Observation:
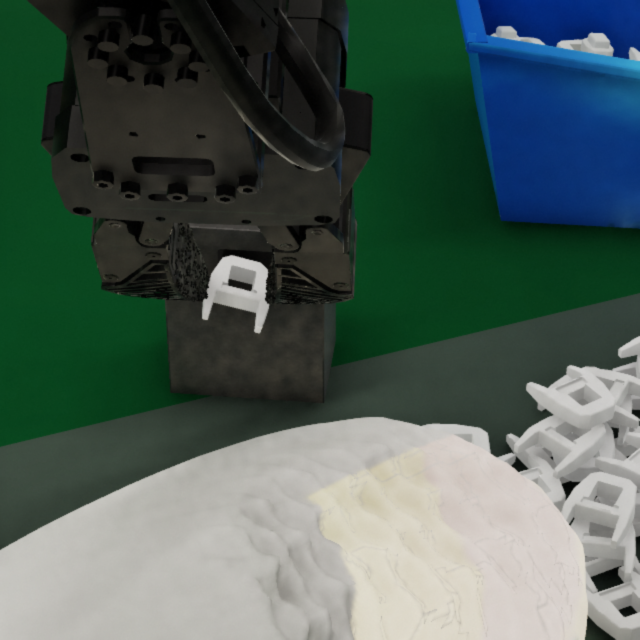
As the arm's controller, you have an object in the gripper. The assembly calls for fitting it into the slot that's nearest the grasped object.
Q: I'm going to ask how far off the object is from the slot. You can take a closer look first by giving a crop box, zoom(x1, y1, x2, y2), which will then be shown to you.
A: zoom(170, 180, 320, 330)
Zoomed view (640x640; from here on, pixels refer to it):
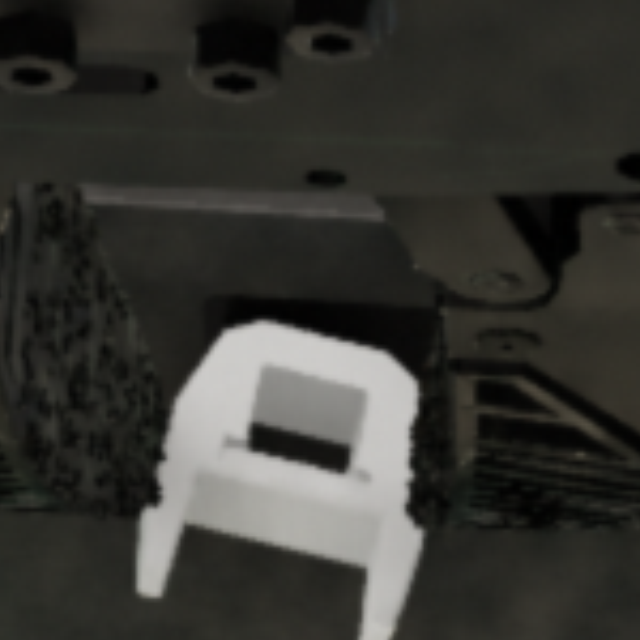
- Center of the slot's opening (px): [349, 349]
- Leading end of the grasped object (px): [317, 361]
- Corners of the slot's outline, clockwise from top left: [202, 293], [495, 311], [496, 405], [206, 387]
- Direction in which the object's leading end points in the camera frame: [0.11, -0.67, 0.73]
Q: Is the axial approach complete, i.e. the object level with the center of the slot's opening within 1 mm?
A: No
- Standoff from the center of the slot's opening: 0.78 cm
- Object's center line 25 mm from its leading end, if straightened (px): [273, 528]
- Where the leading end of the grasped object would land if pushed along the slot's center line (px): [331, 311]
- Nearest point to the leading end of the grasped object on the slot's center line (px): [336, 400]
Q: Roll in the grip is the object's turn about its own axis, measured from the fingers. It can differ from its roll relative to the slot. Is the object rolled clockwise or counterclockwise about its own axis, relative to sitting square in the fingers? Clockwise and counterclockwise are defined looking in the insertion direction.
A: Clockwise
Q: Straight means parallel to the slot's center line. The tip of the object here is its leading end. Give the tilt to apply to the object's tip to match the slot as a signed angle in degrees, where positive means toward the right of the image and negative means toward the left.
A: +2°
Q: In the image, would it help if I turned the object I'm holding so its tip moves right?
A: Yes
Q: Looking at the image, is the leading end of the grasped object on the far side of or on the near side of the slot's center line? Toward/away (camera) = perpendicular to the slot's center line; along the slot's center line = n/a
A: Near side
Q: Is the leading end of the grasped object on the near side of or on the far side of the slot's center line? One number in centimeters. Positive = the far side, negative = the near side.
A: -0.34
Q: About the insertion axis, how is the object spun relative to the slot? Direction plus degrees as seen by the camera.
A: CW 15°
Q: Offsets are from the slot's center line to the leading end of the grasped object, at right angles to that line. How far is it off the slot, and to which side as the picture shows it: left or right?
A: 2.4 mm to the left
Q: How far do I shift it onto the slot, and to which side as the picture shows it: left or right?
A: 2.4 mm to the right
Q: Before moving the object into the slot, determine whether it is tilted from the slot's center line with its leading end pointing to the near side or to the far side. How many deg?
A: Near side, 7°
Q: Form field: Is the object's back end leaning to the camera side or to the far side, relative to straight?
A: The back end leans 7° to the far side.
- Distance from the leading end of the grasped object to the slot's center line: 0.41 cm
